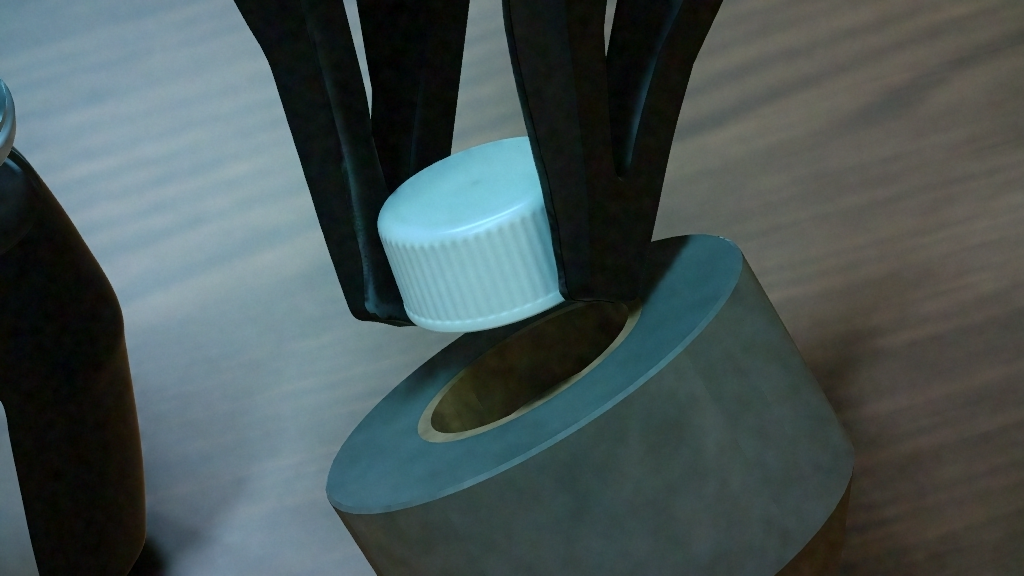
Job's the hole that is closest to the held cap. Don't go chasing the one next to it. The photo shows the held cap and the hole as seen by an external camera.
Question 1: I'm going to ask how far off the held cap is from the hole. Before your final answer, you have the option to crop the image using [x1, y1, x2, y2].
[300, 140, 720, 560]
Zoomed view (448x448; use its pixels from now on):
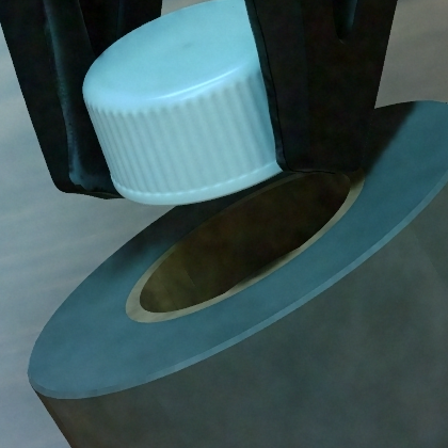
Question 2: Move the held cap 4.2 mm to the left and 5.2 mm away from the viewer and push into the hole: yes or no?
No. That move goes the wrong way. Swing the held cap's back end 10° to the left and 9° away from the viewer, pivoting on its leading end. Shift the held cap 4.2 mm to the left and 5.2 mm toward the viewer. Then push it straight in.
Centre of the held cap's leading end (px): [224, 146]
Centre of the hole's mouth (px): [244, 241]
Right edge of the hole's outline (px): [348, 177]
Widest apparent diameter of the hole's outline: 244 px
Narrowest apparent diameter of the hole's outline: 70 px
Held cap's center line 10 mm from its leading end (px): [200, 79]
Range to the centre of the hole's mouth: 38.5 cm
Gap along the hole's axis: 10.8 mm
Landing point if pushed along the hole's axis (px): [266, 214]
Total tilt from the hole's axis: 14°
